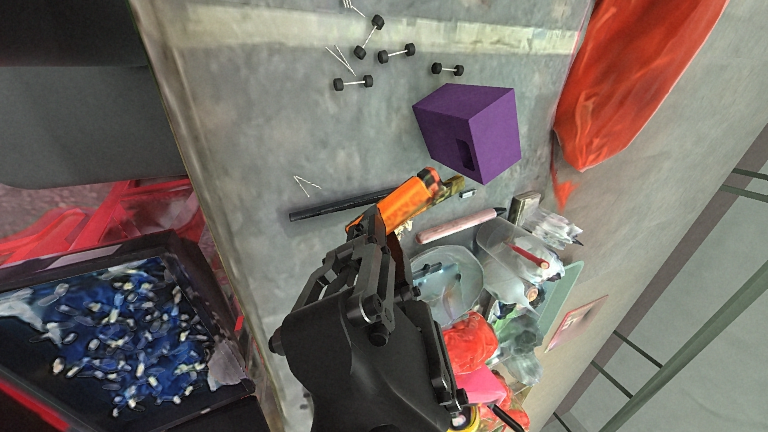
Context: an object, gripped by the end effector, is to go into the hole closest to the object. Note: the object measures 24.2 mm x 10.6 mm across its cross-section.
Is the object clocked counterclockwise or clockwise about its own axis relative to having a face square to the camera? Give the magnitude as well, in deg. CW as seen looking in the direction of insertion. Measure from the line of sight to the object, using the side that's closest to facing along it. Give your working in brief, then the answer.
Across its leading end, its midline runs from (431, 165) to (445, 189)
Square to the camera, that would run from (429, 166) to (447, 189)
So it's rolled about 20° clockwise
Answer: Clockwise, 20°

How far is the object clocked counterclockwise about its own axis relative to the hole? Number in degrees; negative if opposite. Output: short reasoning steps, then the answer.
Across its leading end, its midline runs from (431, 165) to (445, 189)
Matched to the hole, that would run from (433, 166) to (442, 187)
So it's rolled about 18° counterclockwise
Answer: 18

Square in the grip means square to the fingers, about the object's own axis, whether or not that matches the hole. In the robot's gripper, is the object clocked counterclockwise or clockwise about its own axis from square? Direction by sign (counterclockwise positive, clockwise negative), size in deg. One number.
9

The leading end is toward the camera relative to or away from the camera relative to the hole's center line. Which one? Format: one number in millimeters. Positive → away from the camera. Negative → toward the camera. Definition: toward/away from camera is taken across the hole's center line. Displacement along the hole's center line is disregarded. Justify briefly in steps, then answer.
Leading end at (438, 177), hole at (465, 155)
Gap along the axis ≈ 28.5 mm
Pushed straight in, it lands at (467, 157)
Its miss has a component of 0.4 px toward the camera
Scale that way ≈ 0.61 px/mm
Offset = 0.4 / 0.61 = 0.7 mm
Answer: -0.7

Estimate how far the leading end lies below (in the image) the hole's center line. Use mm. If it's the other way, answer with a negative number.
1.8

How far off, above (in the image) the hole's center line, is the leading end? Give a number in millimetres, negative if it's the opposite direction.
-1.8

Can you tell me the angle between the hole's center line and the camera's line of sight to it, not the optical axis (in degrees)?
63°

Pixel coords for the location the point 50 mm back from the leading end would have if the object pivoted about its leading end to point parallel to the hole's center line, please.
(386, 214)
